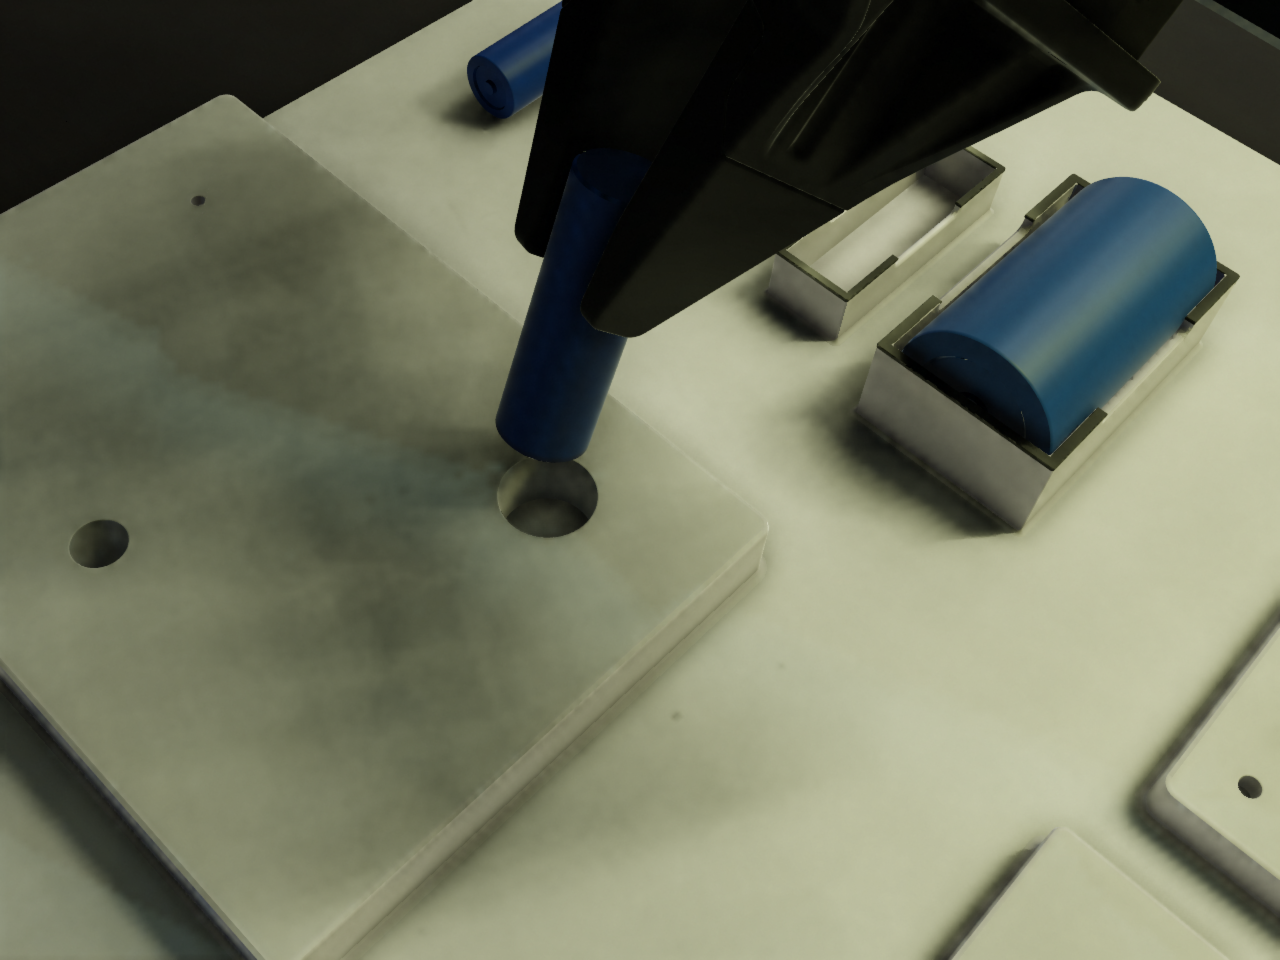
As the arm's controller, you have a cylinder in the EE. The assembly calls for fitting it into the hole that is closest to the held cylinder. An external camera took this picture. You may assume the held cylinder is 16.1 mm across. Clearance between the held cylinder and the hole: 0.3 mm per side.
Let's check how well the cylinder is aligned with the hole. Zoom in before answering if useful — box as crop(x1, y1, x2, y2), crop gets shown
crop(310, 0, 920, 610)
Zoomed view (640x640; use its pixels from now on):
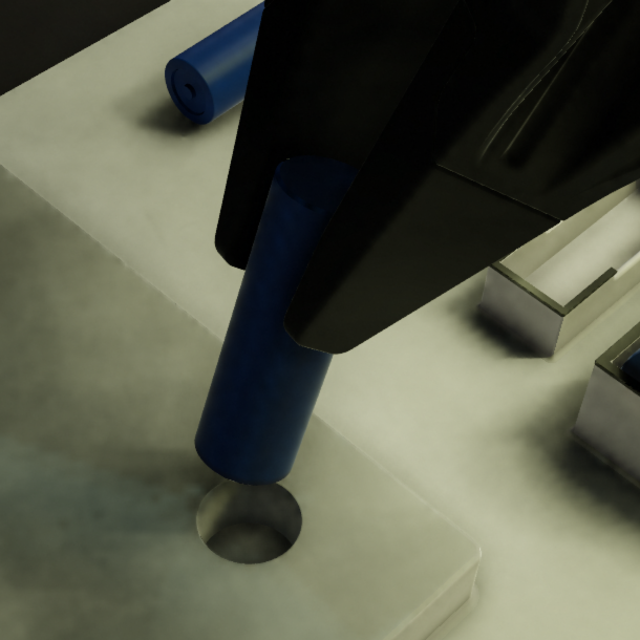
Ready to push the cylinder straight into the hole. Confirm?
Not yet. Swing the cylinder's tail end 14° to the left and 14° nearer to the camera, pivoting on its leading end. Shift the cylinder 1.1 mm to the right and 6.1 mm nearer to the camera. Then slide it straight in.
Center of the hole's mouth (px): (249, 519)
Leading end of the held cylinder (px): (243, 453)
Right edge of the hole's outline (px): (301, 519)
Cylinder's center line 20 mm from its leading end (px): (276, 353)
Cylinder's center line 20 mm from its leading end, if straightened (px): (244, 372)
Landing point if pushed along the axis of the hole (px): (243, 487)
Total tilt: 20°
